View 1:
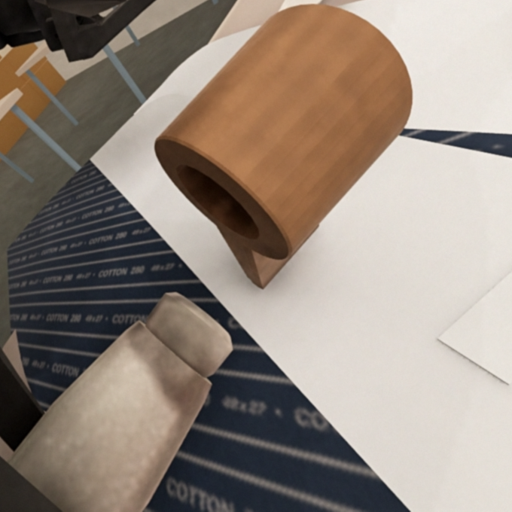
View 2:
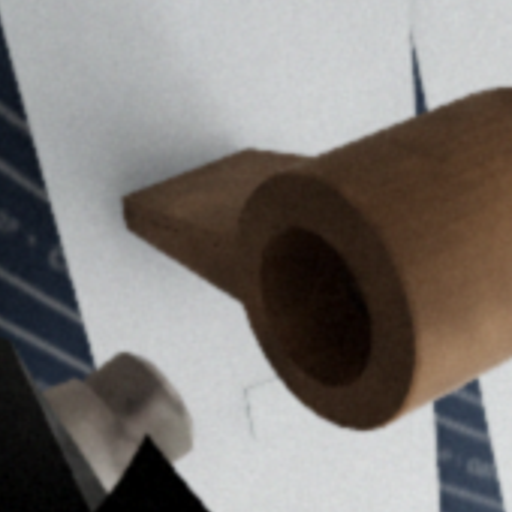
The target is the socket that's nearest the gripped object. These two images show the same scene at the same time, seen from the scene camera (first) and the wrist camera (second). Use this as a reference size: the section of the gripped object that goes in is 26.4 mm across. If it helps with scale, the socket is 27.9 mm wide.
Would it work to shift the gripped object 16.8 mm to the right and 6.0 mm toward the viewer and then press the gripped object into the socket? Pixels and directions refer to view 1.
Not yet. That move goes the wrong way. Tilt the gripped object's back end 4° to the left and 9° away from the viewer, pivoting on its leading end. Move the gripped object 16.8 mm to the left and 6.0 mm toward the viewer. Then push it straight in.
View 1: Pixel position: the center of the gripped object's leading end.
[201, 314]
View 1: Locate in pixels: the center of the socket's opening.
[215, 203]
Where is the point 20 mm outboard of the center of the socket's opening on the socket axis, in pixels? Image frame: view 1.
[164, 259]
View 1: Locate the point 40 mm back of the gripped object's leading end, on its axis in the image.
[102, 445]
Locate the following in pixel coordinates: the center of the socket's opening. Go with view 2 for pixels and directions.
[309, 310]
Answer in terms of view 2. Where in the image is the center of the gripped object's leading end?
[162, 397]
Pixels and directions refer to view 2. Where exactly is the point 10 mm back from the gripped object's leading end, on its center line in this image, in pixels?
[119, 427]
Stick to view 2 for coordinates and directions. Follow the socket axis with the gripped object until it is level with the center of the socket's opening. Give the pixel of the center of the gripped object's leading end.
[270, 346]
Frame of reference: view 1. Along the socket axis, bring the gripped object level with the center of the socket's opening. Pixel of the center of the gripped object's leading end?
[260, 248]
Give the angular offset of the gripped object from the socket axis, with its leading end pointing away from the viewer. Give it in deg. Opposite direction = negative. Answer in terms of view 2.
1
